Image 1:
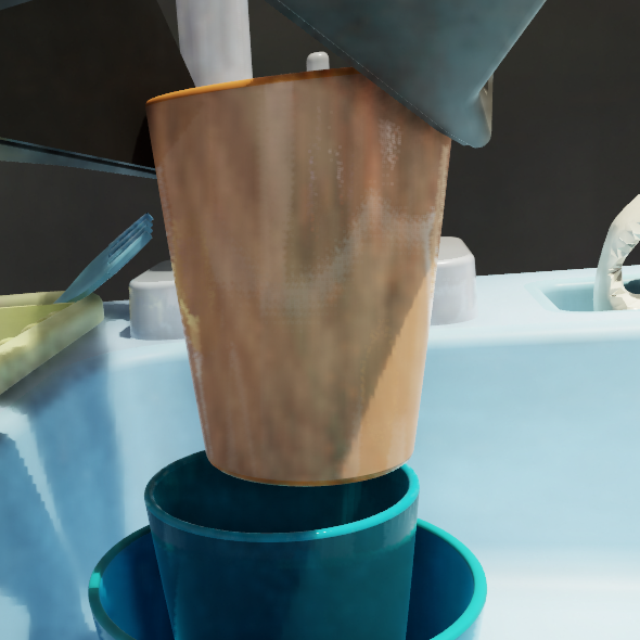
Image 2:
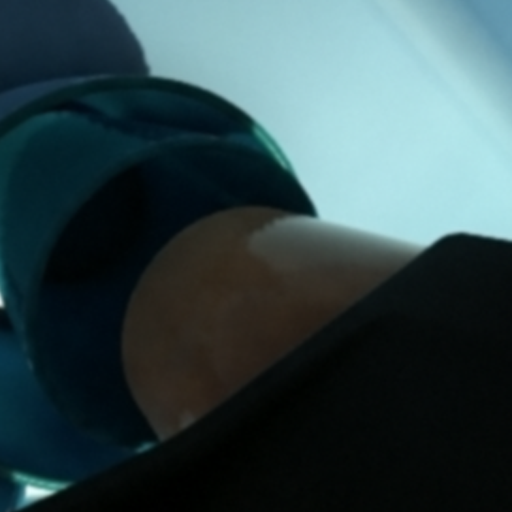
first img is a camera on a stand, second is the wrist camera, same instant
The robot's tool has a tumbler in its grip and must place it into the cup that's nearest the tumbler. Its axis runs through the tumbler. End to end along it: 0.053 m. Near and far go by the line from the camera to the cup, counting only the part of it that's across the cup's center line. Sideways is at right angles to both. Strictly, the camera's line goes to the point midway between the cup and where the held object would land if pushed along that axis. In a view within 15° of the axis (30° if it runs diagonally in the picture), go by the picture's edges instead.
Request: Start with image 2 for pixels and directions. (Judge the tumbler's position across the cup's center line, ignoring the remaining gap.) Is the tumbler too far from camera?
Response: Yes
